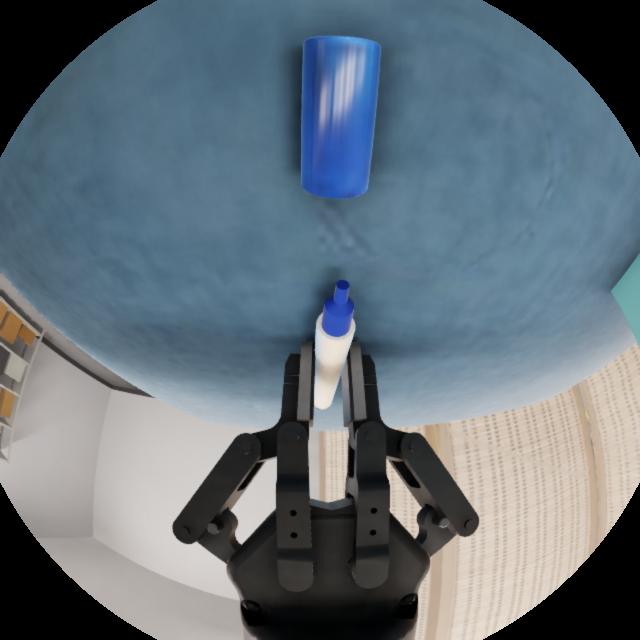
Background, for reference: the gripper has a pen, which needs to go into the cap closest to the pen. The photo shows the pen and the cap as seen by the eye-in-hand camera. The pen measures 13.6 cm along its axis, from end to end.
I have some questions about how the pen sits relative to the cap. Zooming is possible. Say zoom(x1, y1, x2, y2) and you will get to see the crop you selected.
zoom(250, 120, 490, 360)
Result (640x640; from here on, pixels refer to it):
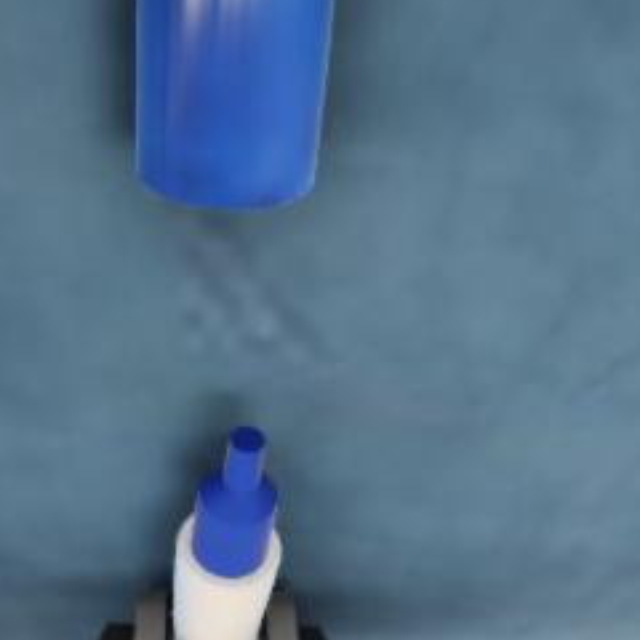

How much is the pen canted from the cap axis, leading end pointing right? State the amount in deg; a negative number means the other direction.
1

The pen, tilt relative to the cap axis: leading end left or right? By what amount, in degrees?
1° right
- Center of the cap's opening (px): (225, 170)
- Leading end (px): (247, 439)
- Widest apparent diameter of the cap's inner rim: 165 px
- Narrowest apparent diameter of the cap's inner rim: 65 px
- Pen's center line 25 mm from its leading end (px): (227, 555)
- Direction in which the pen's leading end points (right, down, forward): [0.04, -0.55, -0.83]
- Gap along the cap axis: 32 mm
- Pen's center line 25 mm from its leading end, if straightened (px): (231, 556)
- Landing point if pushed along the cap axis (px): (280, 176)
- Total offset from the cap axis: 4 mm
